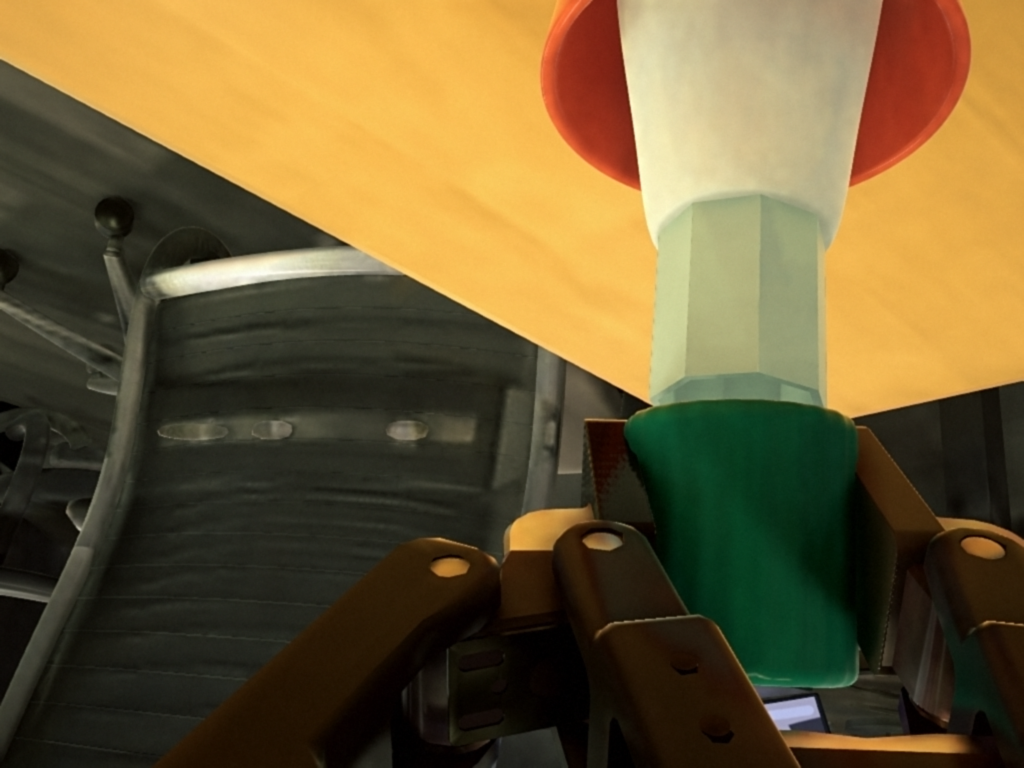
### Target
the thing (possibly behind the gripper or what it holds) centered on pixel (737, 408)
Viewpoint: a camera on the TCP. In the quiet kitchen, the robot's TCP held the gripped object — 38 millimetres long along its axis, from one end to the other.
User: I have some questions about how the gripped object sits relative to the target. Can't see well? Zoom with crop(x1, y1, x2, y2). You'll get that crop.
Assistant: crop(464, 200, 1024, 760)
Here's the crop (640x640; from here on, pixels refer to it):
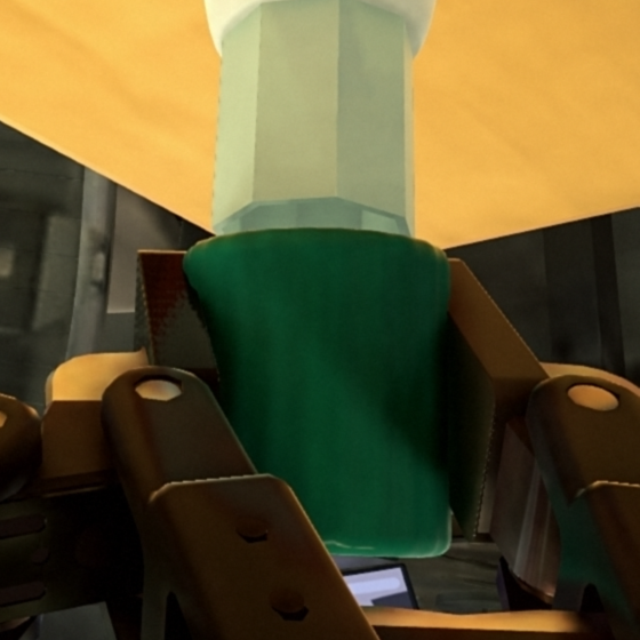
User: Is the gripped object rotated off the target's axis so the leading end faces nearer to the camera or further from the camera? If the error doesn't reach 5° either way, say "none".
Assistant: Nearer
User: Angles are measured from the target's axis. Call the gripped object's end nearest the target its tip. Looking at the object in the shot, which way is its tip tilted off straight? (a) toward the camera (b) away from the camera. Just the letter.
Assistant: a
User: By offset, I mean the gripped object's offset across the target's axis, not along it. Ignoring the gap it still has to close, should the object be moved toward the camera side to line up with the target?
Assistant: No
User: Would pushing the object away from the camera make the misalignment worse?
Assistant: No
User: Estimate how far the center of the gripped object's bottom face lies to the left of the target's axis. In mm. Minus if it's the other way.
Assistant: -0.1
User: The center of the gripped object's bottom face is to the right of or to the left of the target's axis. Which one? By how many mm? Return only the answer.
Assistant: Right, 0.1 mm
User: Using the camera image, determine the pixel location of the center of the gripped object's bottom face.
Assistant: x=313, y=251
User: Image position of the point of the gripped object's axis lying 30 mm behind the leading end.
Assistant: x=313, y=481
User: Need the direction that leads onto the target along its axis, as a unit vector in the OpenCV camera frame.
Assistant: [0.10, -0.91, 0.40]
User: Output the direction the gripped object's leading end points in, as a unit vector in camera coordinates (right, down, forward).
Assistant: [0.05, -0.97, 0.22]
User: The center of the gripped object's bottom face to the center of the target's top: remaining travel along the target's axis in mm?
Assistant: 6.4 mm
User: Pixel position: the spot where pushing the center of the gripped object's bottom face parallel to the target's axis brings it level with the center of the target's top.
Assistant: x=313, y=208
